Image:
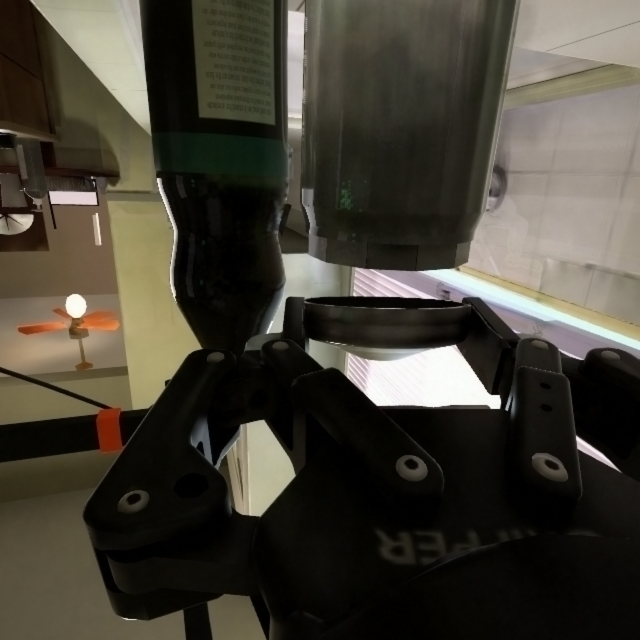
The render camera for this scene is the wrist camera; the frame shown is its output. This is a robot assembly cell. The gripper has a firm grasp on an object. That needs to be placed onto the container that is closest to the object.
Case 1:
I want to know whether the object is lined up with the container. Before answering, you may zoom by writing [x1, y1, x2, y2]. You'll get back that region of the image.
[280, 120, 560, 400]
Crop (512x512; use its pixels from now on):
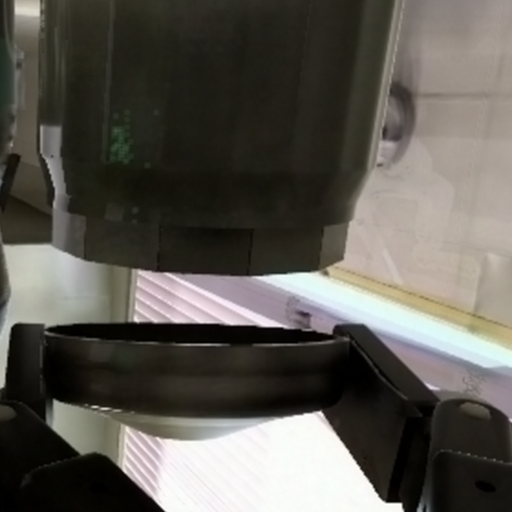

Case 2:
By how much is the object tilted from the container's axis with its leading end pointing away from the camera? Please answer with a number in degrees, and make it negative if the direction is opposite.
12

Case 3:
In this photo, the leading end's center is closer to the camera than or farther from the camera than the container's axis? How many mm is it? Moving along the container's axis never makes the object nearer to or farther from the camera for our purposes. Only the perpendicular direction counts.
Can't tell exactly from this view: somewhere between 5 mm closer and 5 mm farther. I'd look again from closer, or from another side.
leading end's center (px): (187, 331)
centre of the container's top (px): (193, 248)
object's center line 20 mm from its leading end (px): (184, 420)
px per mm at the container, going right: 4.7
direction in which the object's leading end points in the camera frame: [0.02, -0.99, -0.12]
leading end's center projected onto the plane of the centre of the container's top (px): (194, 250)
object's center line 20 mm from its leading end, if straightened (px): (179, 415)
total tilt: 12 degrees
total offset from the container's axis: 3 mm
